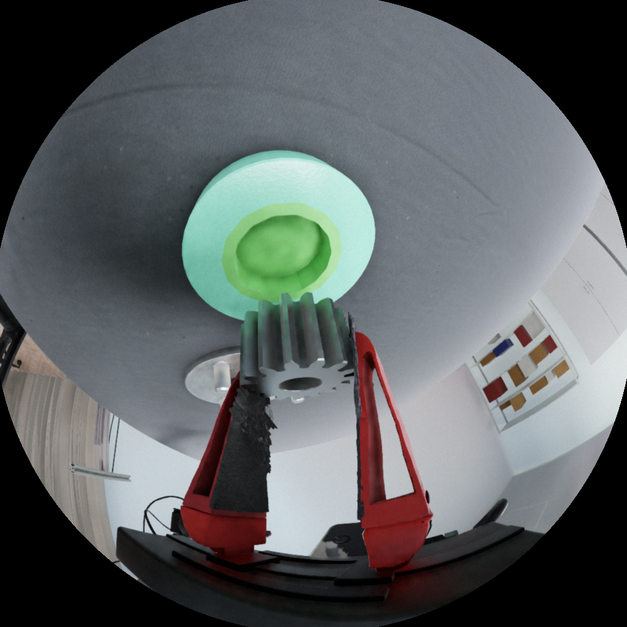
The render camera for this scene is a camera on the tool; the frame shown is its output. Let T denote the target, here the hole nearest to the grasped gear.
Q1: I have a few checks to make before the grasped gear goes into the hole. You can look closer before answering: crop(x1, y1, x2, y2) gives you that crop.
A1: crop(140, 100, 460, 420)
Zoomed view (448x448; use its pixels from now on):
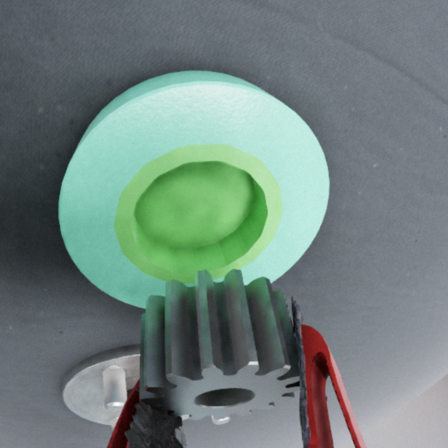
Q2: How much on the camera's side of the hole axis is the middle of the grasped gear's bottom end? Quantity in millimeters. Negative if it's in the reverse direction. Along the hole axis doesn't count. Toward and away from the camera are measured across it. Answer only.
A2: -11
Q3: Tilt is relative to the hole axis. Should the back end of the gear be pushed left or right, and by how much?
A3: Right, 8°
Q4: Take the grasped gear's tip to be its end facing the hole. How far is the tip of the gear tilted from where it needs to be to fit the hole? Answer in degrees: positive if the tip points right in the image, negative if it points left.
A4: +8°
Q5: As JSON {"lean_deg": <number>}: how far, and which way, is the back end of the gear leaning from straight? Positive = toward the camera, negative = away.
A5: {"lean_deg": -2}
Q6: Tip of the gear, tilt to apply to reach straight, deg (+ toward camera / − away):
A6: -2°
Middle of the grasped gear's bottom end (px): (214, 316)
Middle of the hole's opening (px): (201, 224)
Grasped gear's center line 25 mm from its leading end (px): (224, 398)
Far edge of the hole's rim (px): (213, 270)
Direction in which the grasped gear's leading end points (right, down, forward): [-0.14, -0.80, 0.59]
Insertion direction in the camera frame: [-0.26, -0.75, 0.61]
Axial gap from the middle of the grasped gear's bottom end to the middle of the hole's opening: 30 mm
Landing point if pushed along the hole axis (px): (197, 251)
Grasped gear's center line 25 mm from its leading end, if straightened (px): (236, 394)
